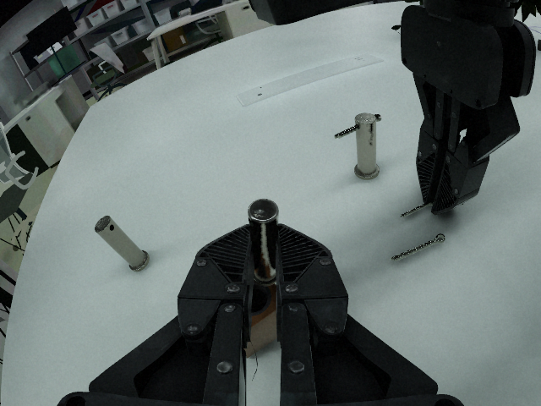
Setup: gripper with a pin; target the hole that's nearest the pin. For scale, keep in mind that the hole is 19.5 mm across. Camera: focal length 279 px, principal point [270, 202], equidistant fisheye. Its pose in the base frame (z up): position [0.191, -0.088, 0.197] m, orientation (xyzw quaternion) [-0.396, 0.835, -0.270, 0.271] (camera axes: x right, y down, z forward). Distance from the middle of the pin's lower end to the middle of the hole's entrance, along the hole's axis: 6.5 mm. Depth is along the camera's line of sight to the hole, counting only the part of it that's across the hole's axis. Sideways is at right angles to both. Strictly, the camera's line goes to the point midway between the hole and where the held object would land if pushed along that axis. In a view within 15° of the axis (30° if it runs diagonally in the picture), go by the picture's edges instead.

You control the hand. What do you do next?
Swing the pin's rear end 10.5° left and 9.3° away from the camera, pivoting on its lower end. Shift the pin 15.1 mm left and 6.5 mm towards the camera. Then push it straight in.

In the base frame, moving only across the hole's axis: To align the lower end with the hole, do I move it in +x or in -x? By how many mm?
5.5 mm -x

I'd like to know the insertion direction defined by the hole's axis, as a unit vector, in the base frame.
[0.00, 0.00, -1.00]
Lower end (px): [265, 273]
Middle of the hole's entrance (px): [252, 298]
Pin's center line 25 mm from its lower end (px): [264, 253]
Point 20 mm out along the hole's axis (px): [242, 284]
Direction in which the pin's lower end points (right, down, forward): [0.00, 0.65, 0.76]
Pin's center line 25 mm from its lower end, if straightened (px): [254, 252]
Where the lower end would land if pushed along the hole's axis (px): [268, 278]
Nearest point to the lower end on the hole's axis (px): [249, 294]
